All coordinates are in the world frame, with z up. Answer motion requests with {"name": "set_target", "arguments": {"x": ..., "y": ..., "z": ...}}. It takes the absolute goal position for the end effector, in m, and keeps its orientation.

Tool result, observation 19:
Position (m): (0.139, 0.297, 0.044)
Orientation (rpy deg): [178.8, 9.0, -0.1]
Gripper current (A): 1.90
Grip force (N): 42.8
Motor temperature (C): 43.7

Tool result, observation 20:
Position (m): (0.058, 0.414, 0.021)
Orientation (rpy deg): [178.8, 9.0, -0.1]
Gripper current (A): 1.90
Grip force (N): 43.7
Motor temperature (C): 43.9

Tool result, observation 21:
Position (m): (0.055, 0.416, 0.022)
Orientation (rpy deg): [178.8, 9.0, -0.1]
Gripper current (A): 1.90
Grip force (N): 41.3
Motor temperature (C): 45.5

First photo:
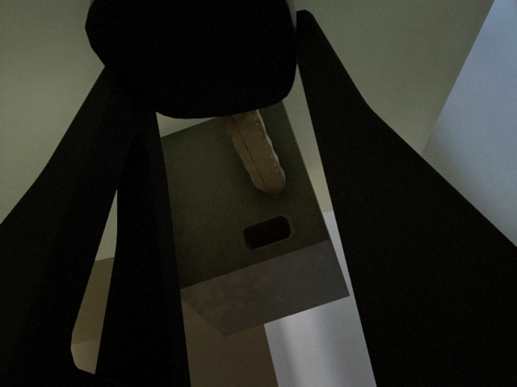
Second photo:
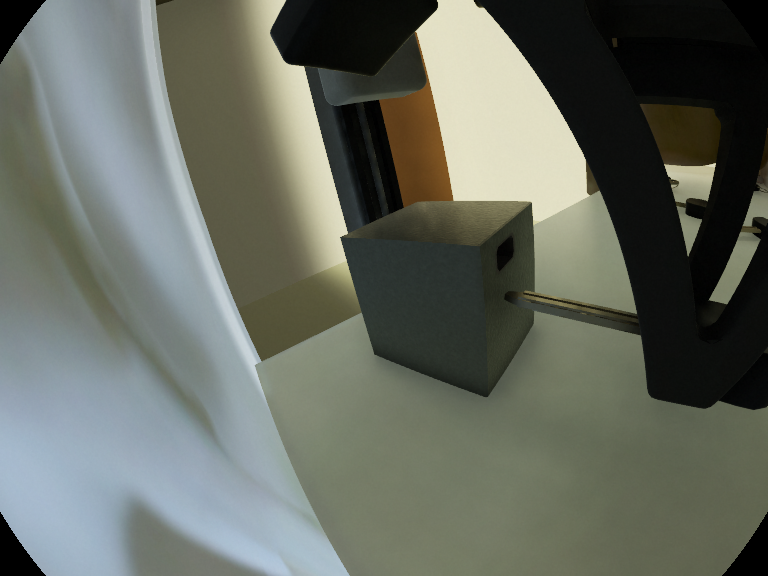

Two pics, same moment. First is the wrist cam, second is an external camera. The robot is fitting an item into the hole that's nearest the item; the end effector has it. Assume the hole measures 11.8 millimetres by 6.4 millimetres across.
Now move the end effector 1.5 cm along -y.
{"name": "set_target", "arguments": {"x": 0.055, "y": 0.401, "z": 0.022}}
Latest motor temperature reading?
45.5 C
